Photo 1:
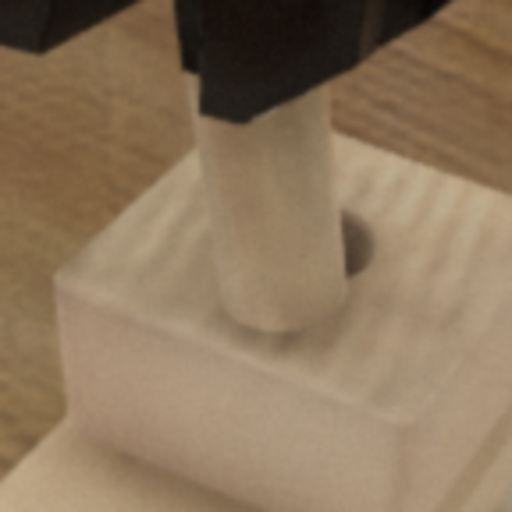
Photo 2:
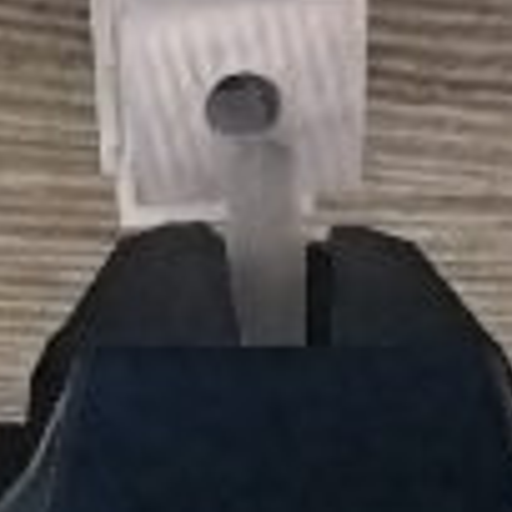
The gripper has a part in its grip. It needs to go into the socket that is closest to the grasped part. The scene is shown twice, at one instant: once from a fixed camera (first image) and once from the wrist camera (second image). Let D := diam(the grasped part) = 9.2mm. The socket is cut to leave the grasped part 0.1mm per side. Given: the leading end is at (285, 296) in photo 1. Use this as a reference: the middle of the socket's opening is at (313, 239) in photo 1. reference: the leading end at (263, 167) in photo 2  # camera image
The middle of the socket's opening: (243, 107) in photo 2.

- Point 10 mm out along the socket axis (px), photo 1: (317, 135)
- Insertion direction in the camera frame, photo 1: [-0.14, 0.70, 0.70]
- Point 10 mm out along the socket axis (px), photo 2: (254, 149)
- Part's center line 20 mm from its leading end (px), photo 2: (265, 260)
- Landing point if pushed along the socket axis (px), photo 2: (261, 162)
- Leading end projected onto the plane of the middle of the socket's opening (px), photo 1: (285, 308)
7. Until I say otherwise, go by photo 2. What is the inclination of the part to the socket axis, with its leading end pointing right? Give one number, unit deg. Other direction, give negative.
7
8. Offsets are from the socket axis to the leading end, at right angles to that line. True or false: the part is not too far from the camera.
False
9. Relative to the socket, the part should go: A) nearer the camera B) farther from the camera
A
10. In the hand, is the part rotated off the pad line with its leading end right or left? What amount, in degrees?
0°
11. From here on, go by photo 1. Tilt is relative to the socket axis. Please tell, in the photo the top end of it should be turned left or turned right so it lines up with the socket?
right
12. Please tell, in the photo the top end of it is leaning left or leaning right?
left
